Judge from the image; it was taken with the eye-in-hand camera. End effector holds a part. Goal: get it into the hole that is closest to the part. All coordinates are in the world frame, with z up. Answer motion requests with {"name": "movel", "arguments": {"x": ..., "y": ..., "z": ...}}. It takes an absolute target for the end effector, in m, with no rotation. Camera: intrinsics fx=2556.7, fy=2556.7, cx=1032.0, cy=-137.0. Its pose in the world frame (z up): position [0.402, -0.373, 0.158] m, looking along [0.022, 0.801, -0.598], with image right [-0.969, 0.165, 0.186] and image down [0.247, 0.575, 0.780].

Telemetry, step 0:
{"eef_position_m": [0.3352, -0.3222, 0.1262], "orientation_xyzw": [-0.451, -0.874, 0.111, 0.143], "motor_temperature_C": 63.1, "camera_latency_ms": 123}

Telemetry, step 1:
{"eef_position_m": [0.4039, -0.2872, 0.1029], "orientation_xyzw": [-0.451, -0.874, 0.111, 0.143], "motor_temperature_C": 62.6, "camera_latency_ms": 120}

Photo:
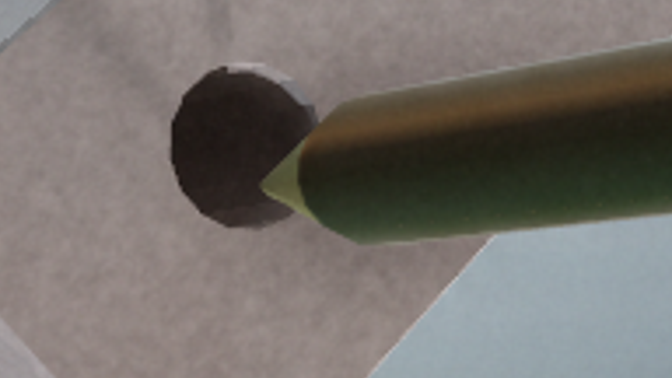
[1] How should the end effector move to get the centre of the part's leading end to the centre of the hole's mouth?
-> {"name": "movel", "arguments": {"x": 0.4052, "y": -0.2869, "z": 0.0995}}
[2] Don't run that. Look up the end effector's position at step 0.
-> [0.3352, -0.3222, 0.1262]
